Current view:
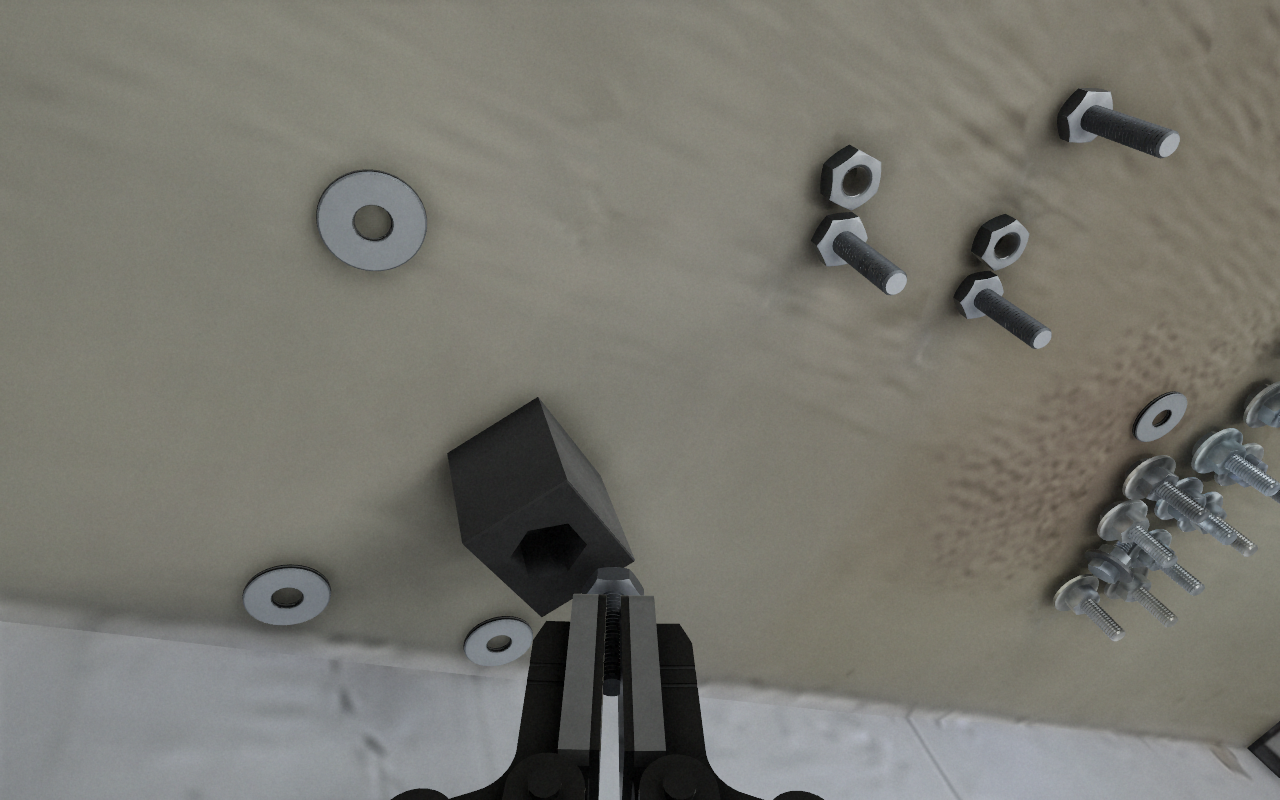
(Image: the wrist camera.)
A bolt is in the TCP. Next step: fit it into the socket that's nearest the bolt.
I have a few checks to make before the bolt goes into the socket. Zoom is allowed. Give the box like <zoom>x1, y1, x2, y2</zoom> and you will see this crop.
<zoom>420, 380, 730, 690</zoom>
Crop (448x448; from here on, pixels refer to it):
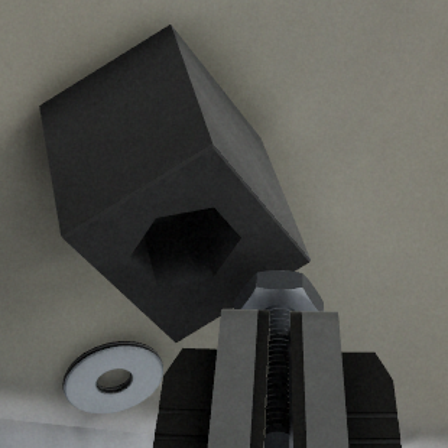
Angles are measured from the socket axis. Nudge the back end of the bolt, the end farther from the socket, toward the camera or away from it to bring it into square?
Away from it
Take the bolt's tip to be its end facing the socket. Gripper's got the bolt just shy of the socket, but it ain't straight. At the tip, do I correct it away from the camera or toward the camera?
Toward
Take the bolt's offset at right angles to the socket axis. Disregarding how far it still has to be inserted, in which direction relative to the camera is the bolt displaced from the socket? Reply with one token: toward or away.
away
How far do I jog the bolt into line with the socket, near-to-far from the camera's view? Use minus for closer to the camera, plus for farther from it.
-7 mm
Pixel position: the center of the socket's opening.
(185,248)
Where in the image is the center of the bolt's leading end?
(279,298)
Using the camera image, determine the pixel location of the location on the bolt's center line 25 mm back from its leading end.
(277,435)
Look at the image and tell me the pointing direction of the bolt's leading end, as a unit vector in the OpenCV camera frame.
[-0.02, -0.51, 0.86]
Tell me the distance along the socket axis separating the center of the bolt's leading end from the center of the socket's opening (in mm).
10 mm
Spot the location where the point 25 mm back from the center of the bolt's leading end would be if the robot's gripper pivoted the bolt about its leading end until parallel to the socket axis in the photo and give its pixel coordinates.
(329,437)
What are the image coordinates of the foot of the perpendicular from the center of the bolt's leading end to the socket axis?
(198,295)
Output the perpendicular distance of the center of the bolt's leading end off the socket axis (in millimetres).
13 mm
